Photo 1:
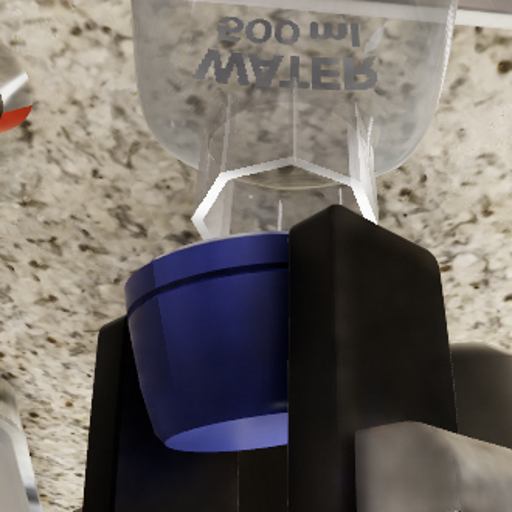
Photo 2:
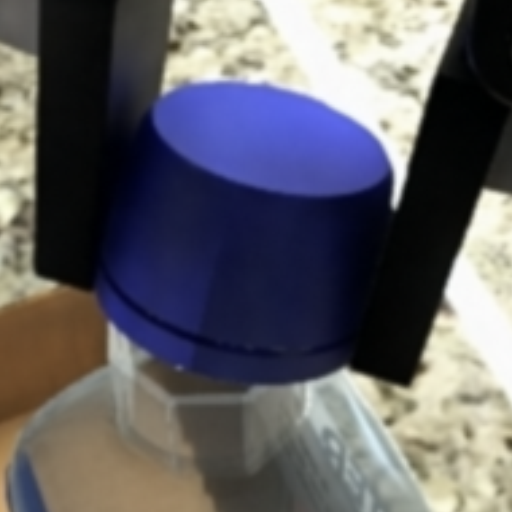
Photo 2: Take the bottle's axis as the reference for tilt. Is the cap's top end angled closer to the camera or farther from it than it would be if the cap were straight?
It's angled farther from the camera.
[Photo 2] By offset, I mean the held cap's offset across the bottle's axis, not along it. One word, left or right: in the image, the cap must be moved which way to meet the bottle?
left
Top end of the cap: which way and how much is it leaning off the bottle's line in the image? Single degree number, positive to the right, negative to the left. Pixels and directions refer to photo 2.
14°
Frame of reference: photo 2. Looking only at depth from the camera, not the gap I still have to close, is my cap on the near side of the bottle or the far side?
It's on the near side.
